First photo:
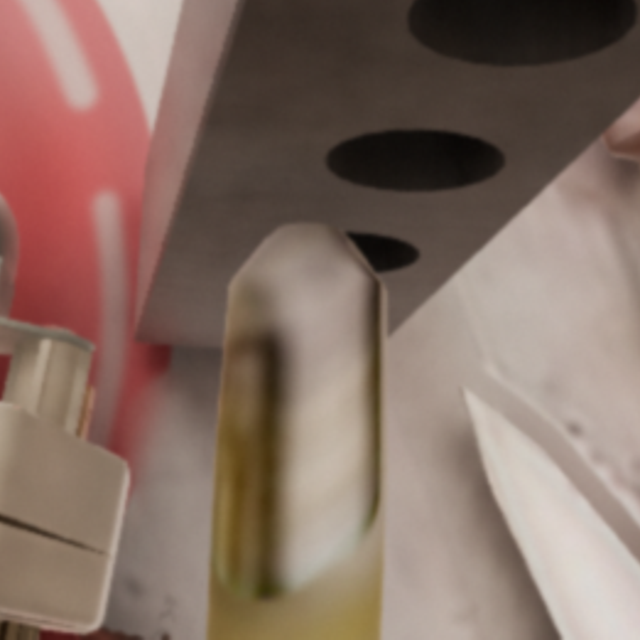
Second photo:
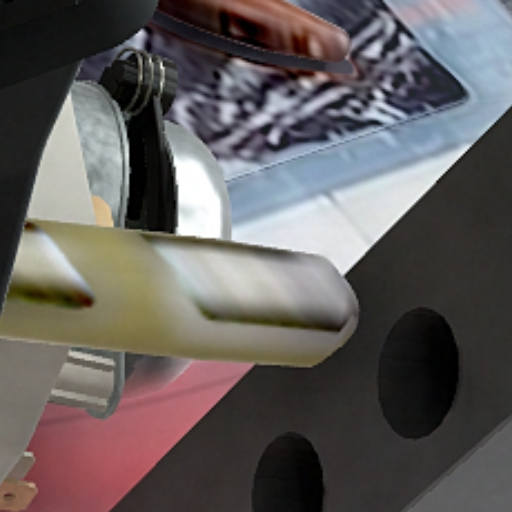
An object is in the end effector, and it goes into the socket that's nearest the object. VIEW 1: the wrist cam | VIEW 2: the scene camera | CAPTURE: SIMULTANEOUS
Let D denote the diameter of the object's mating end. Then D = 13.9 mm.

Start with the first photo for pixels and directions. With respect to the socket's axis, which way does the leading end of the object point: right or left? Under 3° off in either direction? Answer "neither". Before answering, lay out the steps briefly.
Leading end at (309, 232)
30 mm back along its center line: (296, 583)
If it were straight, that would be at (300, 582)
The difference has a component of 4.2 px left
At about 12.15 px/mm, that's 4.2 / 12.15 = 0.3 mm
Its tail end leans asin(0.3 / 30) = 1° that way, so its leading end points right
Final answer: neither

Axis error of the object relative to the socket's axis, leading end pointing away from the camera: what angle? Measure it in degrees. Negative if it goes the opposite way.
-1
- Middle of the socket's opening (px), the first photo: (414, 162)
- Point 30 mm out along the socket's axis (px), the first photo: (413, 501)
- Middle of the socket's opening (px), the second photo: (417, 373)
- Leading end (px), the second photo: (345, 314)
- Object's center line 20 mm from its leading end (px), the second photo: (206, 299)
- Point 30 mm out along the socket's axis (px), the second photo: (211, 351)
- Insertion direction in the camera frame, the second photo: [0.83, 0.08, 0.56]
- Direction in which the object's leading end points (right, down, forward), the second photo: [0.84, 0.07, 0.54]
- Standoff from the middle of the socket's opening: 6.7 mm
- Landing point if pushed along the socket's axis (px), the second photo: (389, 319)
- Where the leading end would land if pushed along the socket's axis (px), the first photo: (311, 161)
